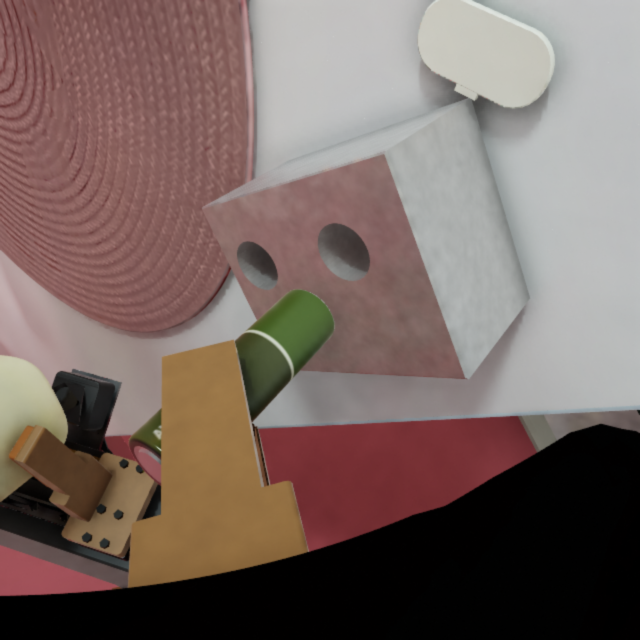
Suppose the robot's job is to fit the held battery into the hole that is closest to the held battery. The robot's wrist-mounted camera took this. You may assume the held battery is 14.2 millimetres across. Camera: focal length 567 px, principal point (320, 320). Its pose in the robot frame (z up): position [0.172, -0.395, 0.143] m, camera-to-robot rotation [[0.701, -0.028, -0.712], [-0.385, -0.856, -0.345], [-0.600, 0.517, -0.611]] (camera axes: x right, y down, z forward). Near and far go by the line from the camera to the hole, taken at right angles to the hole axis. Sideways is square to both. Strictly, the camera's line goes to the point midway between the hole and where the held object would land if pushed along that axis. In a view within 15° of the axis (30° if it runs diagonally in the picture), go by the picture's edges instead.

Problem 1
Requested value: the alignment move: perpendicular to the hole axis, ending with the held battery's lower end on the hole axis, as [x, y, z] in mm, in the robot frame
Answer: [-4.4, 5.1, 0.0]
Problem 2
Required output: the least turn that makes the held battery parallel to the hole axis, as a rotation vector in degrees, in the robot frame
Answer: [-4, -2, 0]
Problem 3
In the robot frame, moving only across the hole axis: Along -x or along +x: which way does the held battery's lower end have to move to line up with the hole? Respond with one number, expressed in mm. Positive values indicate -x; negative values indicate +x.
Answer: +4.4
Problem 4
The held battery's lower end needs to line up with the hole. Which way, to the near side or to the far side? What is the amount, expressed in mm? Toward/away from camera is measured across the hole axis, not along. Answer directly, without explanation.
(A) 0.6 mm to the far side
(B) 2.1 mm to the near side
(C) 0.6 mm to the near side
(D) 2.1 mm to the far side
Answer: D
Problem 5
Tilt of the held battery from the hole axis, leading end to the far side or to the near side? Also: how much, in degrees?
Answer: 0.4° to the far side
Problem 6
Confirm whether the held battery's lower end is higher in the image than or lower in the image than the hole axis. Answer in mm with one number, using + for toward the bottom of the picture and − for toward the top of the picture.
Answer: +6.4
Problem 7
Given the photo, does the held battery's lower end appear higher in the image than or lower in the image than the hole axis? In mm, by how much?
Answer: 6.4 mm lower
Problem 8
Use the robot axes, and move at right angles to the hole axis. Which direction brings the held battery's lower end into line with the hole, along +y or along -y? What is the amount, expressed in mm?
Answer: 5.1 mm +y
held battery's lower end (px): (313, 310)
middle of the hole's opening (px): (343, 252)
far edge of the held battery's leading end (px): (299, 320)
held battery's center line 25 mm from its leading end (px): (244, 378)
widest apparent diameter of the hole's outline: 64 px
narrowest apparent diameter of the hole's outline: 44 px
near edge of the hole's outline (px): (360, 237)
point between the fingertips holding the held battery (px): (215, 402)
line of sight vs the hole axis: 46.3°
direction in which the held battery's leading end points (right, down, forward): [0.55, -0.57, 0.61]
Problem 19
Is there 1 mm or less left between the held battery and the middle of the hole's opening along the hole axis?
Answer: no
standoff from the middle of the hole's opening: 20.8 mm
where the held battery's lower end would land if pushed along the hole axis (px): (363, 268)
